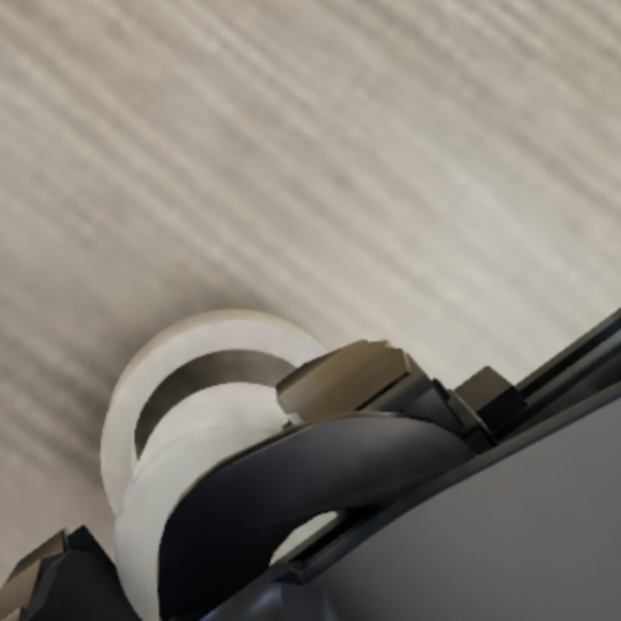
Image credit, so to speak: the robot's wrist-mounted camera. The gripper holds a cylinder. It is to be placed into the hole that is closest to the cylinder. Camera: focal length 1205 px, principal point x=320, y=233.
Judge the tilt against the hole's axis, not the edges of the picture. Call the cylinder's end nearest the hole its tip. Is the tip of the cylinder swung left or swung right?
It's swung right.
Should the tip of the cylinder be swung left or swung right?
It should be swung left.
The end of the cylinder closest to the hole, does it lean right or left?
It leans right.
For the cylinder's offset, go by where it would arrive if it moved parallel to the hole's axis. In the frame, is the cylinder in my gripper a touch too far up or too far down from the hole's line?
down
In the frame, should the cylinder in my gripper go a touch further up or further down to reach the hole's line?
up
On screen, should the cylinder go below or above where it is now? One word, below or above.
above
